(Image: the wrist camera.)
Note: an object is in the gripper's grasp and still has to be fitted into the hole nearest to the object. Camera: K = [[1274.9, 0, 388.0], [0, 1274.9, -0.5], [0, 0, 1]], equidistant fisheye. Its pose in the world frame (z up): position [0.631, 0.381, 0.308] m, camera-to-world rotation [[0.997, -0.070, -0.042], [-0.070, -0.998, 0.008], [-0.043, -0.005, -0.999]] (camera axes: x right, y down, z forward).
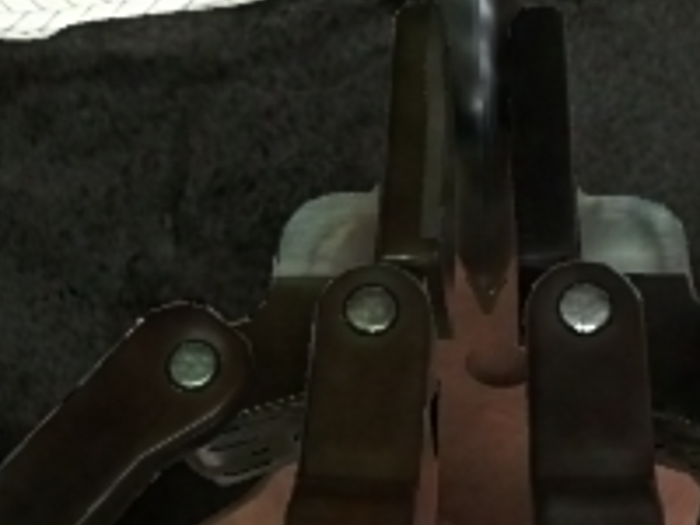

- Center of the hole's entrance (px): (499, 365)
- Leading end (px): (487, 309)
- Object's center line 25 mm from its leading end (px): (485, 215)
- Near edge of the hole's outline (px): (497, 387)
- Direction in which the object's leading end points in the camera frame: [0.07, 0.73, 0.68]
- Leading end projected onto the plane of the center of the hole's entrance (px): (479, 378)
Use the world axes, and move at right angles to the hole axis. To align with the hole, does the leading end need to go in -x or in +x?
+x
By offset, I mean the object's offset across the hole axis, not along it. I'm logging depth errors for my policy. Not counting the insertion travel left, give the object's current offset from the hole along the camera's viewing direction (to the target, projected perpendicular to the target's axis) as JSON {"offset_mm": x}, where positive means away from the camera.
{"offset_mm": -4.1}
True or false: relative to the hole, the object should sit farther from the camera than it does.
True
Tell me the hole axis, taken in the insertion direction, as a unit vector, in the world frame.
[-0.12, -0.91, -0.39]
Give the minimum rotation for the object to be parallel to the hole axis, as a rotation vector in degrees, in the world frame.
[-20, 5, -5]
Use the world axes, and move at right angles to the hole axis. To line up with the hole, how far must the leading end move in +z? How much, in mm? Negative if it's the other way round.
-3.5
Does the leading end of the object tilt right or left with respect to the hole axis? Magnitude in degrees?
3.6° right
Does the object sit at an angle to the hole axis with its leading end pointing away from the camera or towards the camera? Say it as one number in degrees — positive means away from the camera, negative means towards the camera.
20.8
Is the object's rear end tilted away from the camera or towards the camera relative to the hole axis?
Towards
